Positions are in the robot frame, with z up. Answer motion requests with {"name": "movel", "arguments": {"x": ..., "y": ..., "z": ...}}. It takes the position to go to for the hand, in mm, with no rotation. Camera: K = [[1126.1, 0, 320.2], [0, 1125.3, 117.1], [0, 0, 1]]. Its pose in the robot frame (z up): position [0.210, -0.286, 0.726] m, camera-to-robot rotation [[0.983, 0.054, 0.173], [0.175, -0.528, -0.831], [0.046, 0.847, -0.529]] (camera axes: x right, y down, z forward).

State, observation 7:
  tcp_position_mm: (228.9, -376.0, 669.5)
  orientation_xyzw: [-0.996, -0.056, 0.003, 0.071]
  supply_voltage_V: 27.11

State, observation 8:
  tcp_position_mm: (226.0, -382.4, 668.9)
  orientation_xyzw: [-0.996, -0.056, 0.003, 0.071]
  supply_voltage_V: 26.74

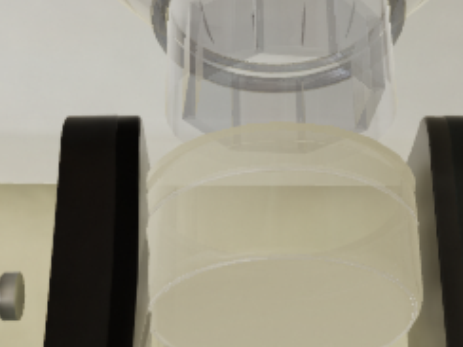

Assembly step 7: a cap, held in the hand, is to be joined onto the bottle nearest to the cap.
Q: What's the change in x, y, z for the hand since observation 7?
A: (-2.9, -6.4, -0.6)

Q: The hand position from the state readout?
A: (226.0, -382.4, 668.9)

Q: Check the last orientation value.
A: [-0.996, -0.056, 0.003, 0.071]
